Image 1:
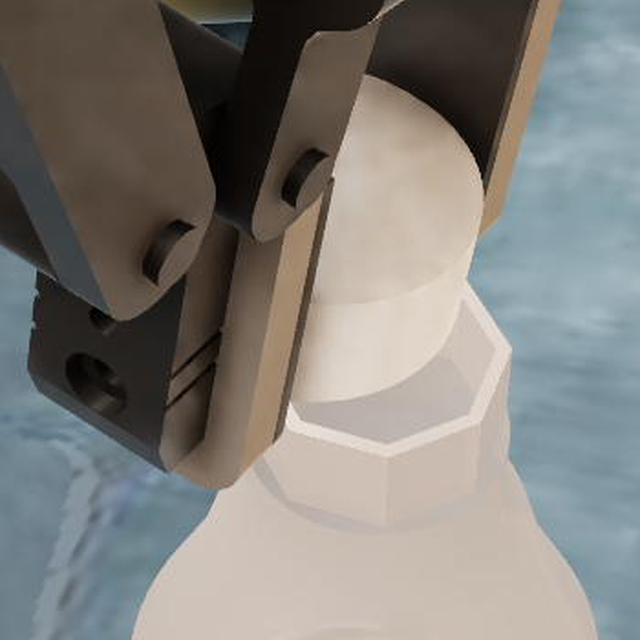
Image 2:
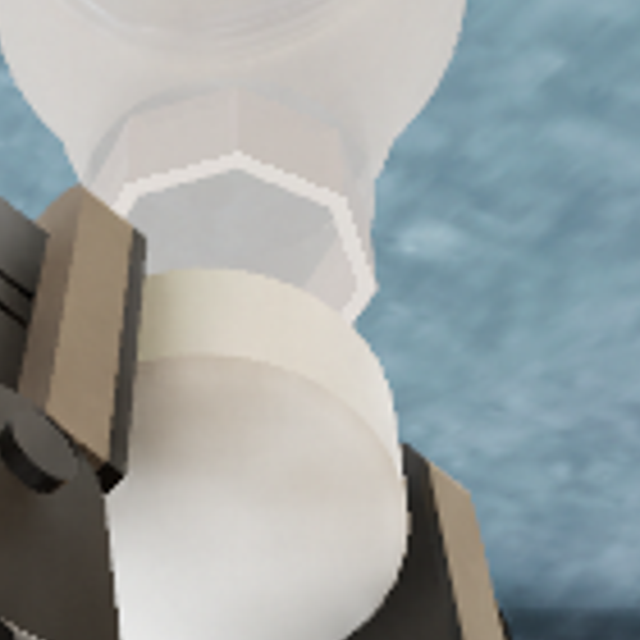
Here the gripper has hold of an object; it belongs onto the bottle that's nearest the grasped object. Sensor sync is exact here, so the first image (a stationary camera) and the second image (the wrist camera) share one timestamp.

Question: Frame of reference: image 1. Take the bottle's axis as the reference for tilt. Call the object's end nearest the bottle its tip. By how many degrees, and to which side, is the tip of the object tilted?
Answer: 7° to the left

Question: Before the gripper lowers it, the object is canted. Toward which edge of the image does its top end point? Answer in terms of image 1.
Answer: Right

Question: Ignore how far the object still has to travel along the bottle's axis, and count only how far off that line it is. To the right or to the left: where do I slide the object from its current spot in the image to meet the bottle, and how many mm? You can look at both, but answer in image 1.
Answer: To the right, 8 mm

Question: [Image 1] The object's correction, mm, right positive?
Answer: 8 mm
